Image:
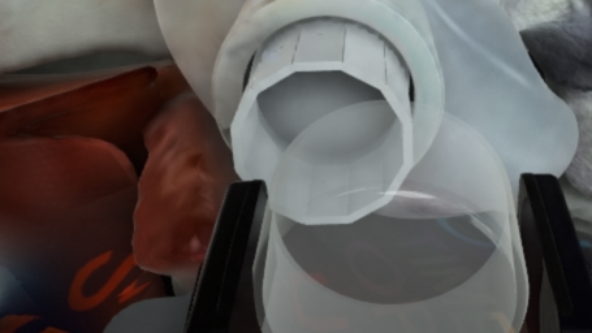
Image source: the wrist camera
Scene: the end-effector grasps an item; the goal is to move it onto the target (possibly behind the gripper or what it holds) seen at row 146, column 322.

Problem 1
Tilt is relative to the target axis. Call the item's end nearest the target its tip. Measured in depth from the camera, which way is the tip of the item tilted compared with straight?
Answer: Toward the camera
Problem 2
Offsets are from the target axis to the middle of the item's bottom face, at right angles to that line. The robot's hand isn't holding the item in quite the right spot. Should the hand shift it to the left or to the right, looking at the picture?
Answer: It should shift it to the left.
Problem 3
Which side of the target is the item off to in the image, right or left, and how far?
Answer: Right, 13.9 mm
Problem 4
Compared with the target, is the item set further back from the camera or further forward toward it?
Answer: Further back
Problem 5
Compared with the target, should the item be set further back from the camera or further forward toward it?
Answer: Further forward
